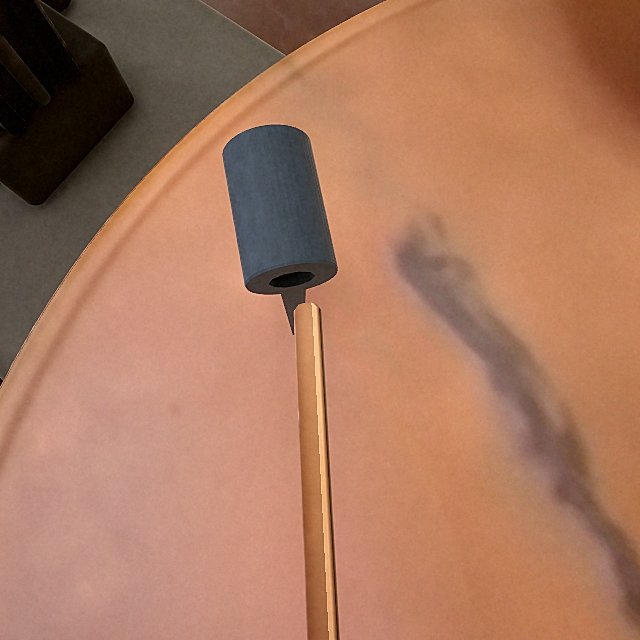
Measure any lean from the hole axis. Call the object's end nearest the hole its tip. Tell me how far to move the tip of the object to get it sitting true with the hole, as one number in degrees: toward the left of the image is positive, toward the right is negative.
8°
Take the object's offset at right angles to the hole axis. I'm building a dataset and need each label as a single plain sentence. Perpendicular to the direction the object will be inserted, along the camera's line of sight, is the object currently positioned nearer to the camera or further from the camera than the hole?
It is positioned nearer to the camera.
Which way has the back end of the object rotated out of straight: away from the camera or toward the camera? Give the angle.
Toward the camera, 7°
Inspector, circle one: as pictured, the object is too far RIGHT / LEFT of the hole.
Right
